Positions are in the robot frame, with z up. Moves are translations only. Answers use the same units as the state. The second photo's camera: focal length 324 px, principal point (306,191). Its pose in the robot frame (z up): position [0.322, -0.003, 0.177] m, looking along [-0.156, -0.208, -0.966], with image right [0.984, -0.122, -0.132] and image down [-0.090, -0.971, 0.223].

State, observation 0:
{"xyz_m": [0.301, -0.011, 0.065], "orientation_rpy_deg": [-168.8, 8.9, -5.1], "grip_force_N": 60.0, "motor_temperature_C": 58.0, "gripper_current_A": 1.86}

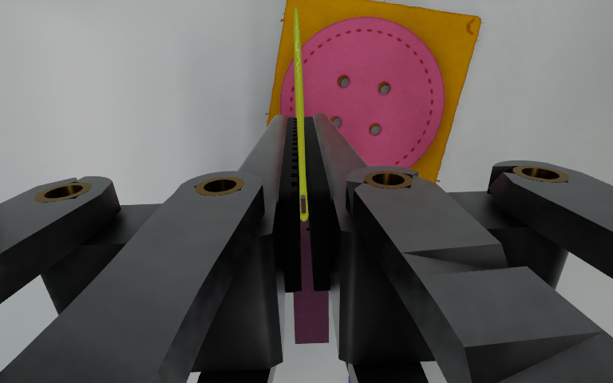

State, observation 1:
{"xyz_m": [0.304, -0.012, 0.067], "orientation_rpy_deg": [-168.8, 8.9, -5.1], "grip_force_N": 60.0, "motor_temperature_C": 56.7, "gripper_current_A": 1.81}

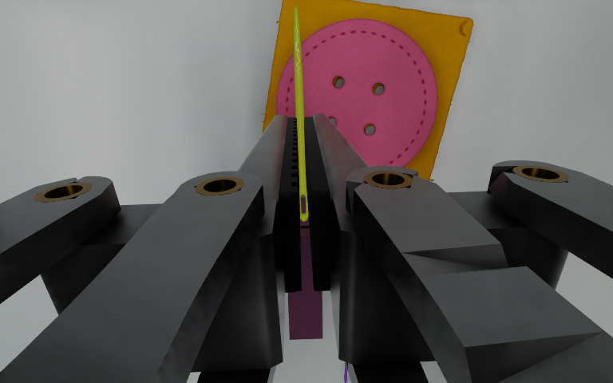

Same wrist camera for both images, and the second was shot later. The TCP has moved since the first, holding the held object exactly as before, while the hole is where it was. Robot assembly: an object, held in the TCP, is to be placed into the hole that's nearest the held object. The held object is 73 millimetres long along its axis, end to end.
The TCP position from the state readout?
[0.304, -0.012, 0.067]
